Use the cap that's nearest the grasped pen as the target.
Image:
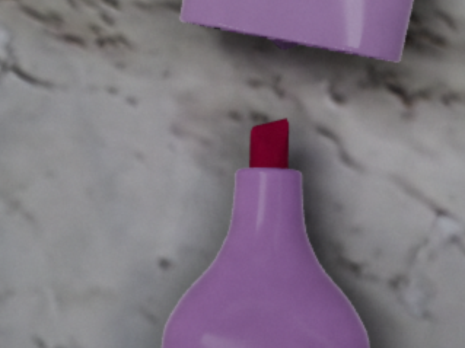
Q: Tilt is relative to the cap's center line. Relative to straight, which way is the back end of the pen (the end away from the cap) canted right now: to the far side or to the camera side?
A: Camera side

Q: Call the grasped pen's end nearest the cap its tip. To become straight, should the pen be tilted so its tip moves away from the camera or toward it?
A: It should be tilted so its tip moves toward the camera.

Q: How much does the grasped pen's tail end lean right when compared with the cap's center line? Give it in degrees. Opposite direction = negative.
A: 10

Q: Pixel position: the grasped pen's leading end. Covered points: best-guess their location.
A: [269, 117]

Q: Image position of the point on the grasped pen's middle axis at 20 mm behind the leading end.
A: [266, 305]

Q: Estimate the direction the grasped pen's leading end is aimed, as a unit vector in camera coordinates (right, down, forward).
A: [0.03, -0.98, 0.20]

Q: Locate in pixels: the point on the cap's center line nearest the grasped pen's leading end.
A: [273, 120]
